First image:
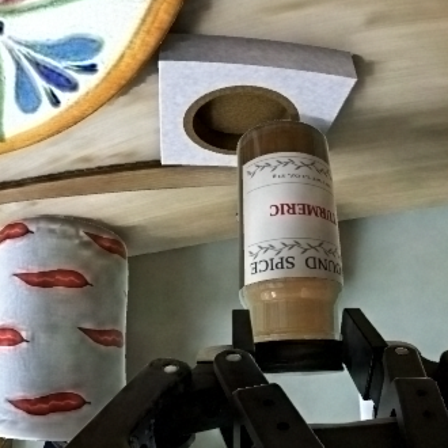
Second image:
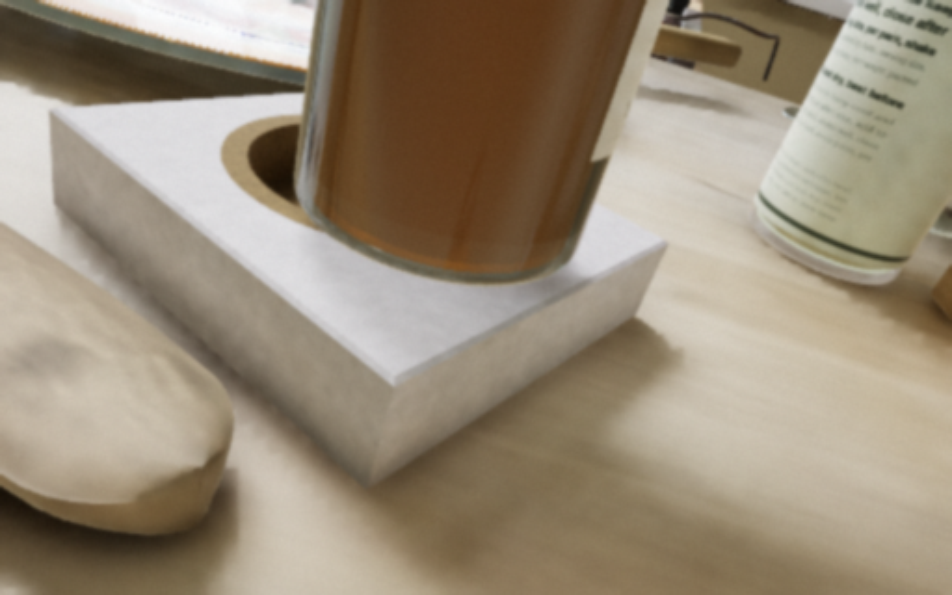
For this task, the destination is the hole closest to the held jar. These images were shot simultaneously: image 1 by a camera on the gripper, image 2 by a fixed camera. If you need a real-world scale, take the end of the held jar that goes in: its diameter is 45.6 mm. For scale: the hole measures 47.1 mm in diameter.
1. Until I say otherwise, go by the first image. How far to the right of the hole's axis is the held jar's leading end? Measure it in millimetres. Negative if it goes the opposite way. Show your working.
Leading end at (282, 144), hole at (241, 124)
Gap along the axis ≈ 4.2 mm
Pushed straight in, it lands at (281, 138)
Its miss has a component of 38.8 px right
Scale that way ≈ 2.02 px/mm
Offset = 38.8 / 2.02 = 19.2 mm
Answer: 19.2

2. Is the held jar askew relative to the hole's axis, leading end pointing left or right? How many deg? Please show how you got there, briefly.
Leading end at (282, 144)
50 mm back along its center line: (288, 235)
If it were straight, that would be at (290, 235)
The difference has a component of 2.4 px left
At about 2.19 px/mm, that's 2.4 / 2.19 = 1.1 mm
Its rear end leans asin(1.1 / 50) = 1° that way, so its leading end points right
Answer: 1° right

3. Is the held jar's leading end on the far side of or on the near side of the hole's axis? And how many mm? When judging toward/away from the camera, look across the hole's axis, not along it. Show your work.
The first image: leading end at (282, 144), hole at (241, 124)
The second image: leading end at (437, 216), hole at (379, 173)
Let g be the gap along the axis, d the offset away from the first image's camera, and s the offset to the right in the first image
s ≈ 19.2 mm
In the first image it looks 11.2 mm out along the axis: 0.79 g + 0.61 d - 0.04 s = 11.2
In the second image it looks -4.5 mm out along the axis: 0.92 g - 0.35 d - 0.18 s = -4.5
Solving: g = 4.2 mm, d = 14.1 mm
Answer: 14.1 mm to the far side

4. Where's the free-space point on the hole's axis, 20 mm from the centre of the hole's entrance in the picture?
(243, 158)

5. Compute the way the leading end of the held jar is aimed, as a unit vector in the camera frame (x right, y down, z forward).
[-0.02, -0.97, 0.26]

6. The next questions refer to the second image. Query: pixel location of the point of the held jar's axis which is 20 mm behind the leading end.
(467, 95)

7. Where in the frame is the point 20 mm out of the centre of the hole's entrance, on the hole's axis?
(401, 68)

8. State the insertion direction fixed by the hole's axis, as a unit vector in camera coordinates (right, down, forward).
[-0.26, 0.82, 0.51]

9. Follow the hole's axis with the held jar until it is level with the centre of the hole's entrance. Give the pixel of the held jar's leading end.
(431, 239)
